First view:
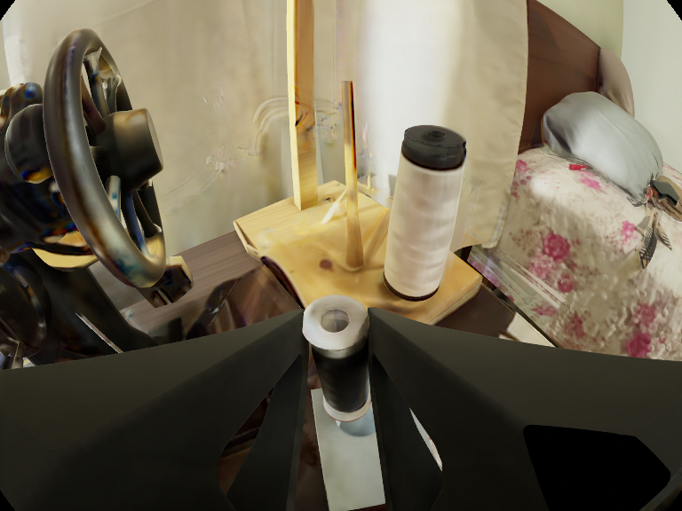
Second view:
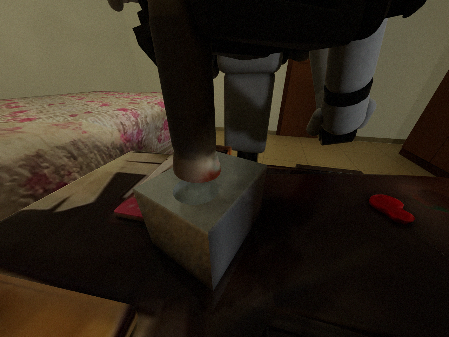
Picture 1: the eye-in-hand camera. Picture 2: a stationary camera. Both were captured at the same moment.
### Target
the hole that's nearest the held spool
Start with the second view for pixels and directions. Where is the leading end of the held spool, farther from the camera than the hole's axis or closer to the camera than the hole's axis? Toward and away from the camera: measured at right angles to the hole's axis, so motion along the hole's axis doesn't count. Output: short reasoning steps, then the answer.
The second view: bottom at [198, 170], hole at [196, 188]
The first view: bottom at [346, 401], hole at [360, 414]
Let g be the gap along the axis, d the offset away from the second view's camera, and s the offset to the right in the second view
s ≈ 1.9 mm
In the second view it looks 7.8 mm out along the axis: 0.8 g + 0.6 d - 0.01 s = 7.8
In the first view it looks -5.5 mm across the axis (right is positive): 0.8 d - 0.6 s = -5.5
Solving: g = 13.9 mm, d = -5.4 mm
Final answer: closer
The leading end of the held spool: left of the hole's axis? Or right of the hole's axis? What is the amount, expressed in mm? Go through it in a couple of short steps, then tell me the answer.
Bottom at [198, 170], hole at [196, 188]
Gap along the axis ≈ 13.9 mm
Pushed straight in, it lands at [200, 195]
Its miss has a component of 3.8 px right
Scale that way ≈ 2.03 px/mm
Offset = 3.8 / 2.03 = 1.9 mm
Final answer: 1.9 mm right
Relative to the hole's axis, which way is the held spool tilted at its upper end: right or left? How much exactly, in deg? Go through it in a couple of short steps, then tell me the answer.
Bottom at [198, 170]
50 mm back along its center line: [184, 19]
If it were straight, that would be at [182, 19]
The difference has a component of 1.4 px right
At about 3.63 px/mm, that's 1.4 / 3.63 = 0.4 mm
Its upper end leans asin(0.4 / 50) = 0° that way
Final answer: 0 degrees
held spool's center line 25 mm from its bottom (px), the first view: [342, 378]
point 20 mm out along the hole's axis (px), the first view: [359, 400]
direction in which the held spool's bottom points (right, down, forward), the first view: [0.08, 0.76, 0.65]
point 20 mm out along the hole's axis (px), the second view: [192, 153]
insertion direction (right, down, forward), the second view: [0.00, 0.86, 0.51]
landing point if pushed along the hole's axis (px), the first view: [348, 411]
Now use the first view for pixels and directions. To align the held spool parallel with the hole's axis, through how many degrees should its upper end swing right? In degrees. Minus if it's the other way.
0
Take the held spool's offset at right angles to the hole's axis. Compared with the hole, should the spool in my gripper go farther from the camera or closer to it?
It should go closer to the camera.
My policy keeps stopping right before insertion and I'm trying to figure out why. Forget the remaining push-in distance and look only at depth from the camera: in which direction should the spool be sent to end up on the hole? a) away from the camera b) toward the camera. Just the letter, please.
b
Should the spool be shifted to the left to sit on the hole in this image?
No
